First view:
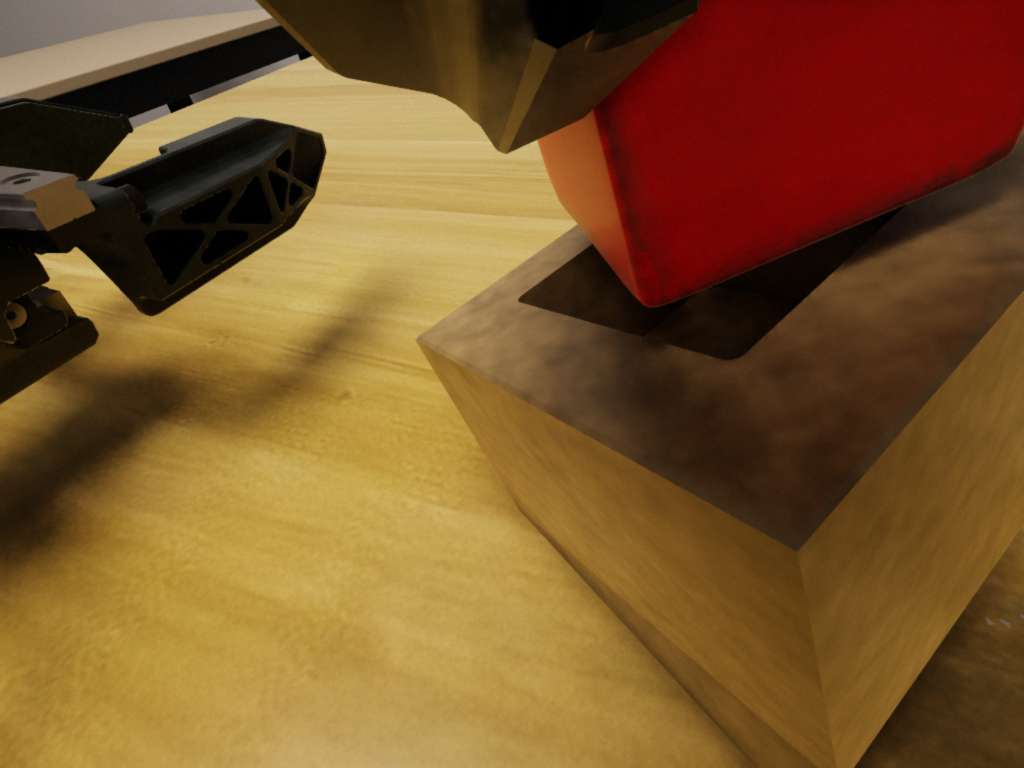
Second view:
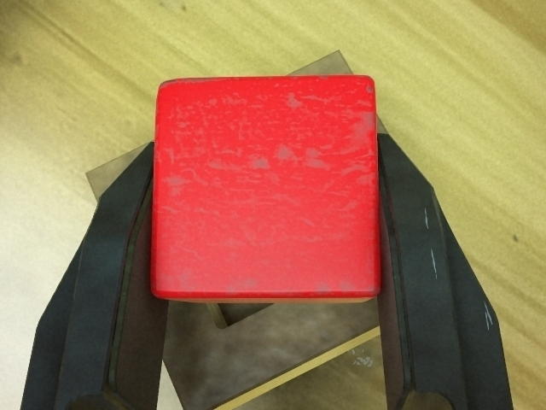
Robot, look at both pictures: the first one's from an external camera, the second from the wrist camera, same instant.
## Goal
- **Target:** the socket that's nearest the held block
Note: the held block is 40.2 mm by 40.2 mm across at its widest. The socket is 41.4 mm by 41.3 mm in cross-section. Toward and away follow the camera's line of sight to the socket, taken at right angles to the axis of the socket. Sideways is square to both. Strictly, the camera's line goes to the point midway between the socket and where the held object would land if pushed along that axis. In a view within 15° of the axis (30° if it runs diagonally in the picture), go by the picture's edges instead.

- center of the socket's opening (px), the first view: (699, 243)
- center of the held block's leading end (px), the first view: (731, 185)
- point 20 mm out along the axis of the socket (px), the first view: (666, 98)
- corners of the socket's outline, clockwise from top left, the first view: (514, 300), (680, 179), (945, 168), (734, 363)
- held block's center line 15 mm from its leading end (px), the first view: (719, 63)
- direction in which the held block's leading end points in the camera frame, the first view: [0.35, 0.71, 0.61]
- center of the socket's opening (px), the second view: (259, 218)
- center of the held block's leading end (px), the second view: (277, 217)
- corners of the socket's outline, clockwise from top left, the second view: (152, 184), (296, 114), (373, 254), (218, 331)
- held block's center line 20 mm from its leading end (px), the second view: (271, 202)
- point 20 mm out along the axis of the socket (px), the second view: (248, 195)
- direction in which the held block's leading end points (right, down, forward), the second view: [0.07, 0.17, 0.98]
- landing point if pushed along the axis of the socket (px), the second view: (279, 224)
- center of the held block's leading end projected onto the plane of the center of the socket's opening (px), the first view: (739, 231)

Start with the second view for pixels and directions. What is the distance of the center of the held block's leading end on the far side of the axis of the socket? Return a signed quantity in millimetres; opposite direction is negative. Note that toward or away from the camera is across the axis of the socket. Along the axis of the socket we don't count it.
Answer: -3.4

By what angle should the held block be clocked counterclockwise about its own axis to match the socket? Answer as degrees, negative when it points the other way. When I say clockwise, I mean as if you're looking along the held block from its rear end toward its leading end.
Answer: +26

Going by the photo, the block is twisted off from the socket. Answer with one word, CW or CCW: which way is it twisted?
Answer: CW

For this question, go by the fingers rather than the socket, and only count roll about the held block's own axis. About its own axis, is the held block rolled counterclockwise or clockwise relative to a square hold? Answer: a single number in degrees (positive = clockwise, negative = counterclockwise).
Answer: +1

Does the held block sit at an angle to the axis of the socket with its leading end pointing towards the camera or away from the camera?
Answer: away

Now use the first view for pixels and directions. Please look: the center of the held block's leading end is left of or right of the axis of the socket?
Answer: right

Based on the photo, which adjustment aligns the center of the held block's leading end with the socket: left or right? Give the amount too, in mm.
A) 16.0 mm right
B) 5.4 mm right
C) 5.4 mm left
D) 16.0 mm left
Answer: C

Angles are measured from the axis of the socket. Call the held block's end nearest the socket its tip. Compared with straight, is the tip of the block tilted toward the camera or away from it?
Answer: The tip is tilted 5° away from the camera.

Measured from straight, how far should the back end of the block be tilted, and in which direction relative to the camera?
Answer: 5°, away from the camera
